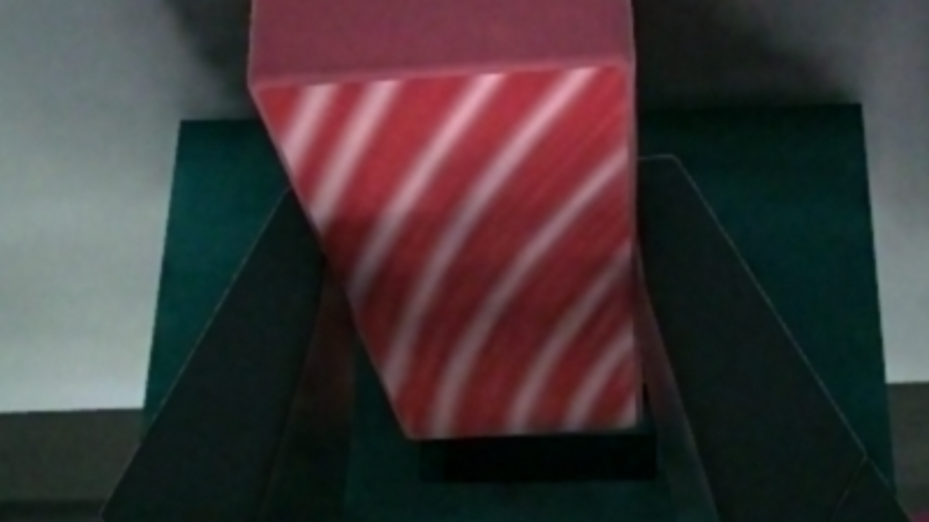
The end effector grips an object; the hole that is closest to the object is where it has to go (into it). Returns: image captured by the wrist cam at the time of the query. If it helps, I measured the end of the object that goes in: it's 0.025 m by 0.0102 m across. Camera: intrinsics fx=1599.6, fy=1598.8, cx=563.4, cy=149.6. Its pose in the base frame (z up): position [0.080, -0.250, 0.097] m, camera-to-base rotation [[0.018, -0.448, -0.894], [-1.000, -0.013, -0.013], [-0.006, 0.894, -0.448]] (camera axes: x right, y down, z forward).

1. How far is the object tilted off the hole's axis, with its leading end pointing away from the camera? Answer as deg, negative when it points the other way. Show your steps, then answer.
If it were straight, the object would be seen about 19° from end-on
It's seen about 20° from end-on
Its tail end leans 20 - 19 = 1° further from the camera, so its leading end points nearer to the camera
So: -1
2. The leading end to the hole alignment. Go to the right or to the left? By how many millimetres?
0.4 mm right
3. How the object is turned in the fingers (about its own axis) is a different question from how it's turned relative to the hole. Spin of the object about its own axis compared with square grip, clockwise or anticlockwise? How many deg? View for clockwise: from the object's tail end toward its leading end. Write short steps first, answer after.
Across its leading end, its midline runs from [405, 396] to [639, 383]
Square in the fingers, that would run from [405, 399] to [639, 380]
So it's rolled about 1° clockwise
So: 1° clockwise
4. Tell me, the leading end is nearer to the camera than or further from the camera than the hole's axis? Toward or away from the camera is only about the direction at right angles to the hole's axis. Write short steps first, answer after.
Leading end at [522, 389], hole at [537, 432]
Gap along the axis ≈ 5.8 mm
Pushed straight in, it lands at [527, 406]
Its miss has a component of 28.3 px further from the camera
Scale that way ≈ 8.83 px/mm
Offset = 28.3 / 8.83 = 3.2 mm
So: further
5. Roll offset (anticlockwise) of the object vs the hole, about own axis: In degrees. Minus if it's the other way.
3
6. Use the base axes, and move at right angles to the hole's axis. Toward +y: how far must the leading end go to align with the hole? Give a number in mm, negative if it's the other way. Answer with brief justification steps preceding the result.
Move to the right ≈ 0.4 mm, along [0.08, -0.96, -0.28]
Move further from the camera ≈ -3.2 mm, along [-0.02, 0.27, -0.96]
y: 0.4 × -0.96 + -3.2 × 0.27 = -1.2 mm
So: -1.2
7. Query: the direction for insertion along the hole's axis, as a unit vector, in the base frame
[-1.00, -0.08, 0.00]
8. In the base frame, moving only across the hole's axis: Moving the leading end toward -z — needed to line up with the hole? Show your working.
Move to the right ≈ 0.4 mm, along [0.08, -0.96, -0.28]
Move further from the camera ≈ -3.2 mm, along [-0.02, 0.27, -0.96]
z: 0.4 × -0.28 + -3.2 × -0.96 = 3.0 mm
So: no
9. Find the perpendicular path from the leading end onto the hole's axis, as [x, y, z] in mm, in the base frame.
[0.1, -1.2, 3.0]
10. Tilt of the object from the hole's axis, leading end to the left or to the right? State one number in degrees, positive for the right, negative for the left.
-1
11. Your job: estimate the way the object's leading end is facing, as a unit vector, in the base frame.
[-1.00, -0.07, 0.02]
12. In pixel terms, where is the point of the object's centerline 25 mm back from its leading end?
[502, 300]
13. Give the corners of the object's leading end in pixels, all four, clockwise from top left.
[405, 351], [636, 338], [643, 429], [405, 442]
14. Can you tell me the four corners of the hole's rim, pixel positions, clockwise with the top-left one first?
[422, 386], [655, 382], [657, 480], [417, 483]
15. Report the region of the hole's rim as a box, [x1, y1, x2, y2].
[417, 382, 657, 483]
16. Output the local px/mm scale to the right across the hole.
9.2
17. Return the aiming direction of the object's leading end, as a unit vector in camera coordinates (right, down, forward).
[0.05, 0.47, 0.88]
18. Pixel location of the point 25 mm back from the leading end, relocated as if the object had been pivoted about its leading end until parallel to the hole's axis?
[498, 305]
